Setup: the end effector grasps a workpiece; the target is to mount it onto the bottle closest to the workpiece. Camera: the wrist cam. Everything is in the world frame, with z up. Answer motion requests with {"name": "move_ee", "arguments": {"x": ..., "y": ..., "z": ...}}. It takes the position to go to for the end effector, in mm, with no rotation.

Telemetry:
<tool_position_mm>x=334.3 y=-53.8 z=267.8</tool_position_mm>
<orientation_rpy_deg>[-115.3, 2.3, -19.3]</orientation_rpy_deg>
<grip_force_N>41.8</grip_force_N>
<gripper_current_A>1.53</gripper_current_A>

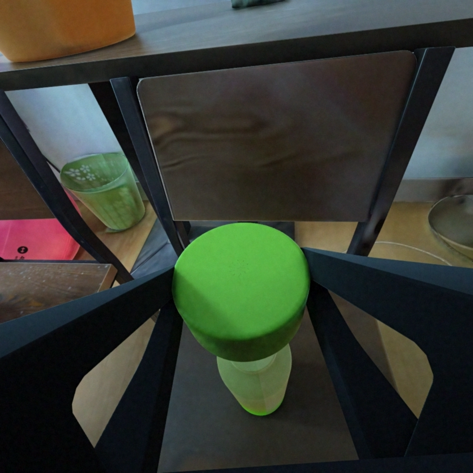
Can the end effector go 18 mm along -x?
{"name": "move_ee", "arguments": {"x": 316.3, "y": -53.8, "z": 267.8}}
